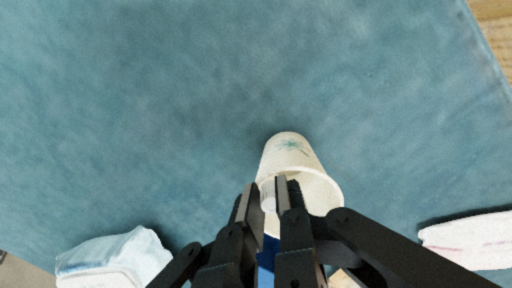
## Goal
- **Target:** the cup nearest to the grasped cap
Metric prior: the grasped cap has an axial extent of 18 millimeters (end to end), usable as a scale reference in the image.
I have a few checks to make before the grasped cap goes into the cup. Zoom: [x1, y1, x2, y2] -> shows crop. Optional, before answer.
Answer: [170, 48, 410, 288]
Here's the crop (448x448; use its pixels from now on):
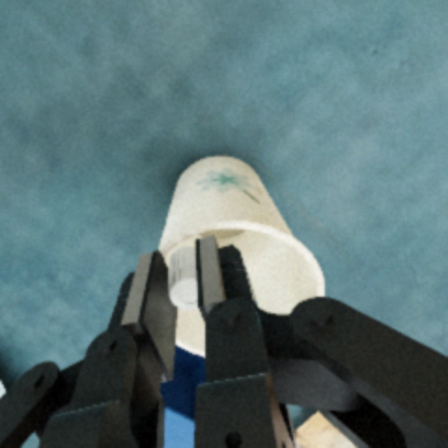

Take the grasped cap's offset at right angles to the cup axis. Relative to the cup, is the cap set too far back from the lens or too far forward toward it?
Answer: Too far forward toward the lens, 21.8 mm.

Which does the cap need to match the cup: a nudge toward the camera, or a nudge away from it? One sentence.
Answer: It needs a nudge away from the camera.

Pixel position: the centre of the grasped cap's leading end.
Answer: [188, 262]

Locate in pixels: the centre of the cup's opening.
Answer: [230, 298]

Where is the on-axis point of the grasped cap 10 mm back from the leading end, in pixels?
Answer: [189, 279]

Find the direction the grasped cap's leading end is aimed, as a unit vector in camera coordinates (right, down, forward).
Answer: [0.04, -0.41, 0.91]

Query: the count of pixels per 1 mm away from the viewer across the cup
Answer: 1.9

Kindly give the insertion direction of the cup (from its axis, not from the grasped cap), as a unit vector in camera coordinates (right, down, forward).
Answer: [0.07, -0.42, 0.91]

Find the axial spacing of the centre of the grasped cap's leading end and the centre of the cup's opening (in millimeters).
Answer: 3.0

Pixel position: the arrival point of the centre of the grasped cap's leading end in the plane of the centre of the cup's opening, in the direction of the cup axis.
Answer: [188, 257]

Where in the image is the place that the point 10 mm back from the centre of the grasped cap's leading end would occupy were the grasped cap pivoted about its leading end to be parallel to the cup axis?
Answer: [188, 280]
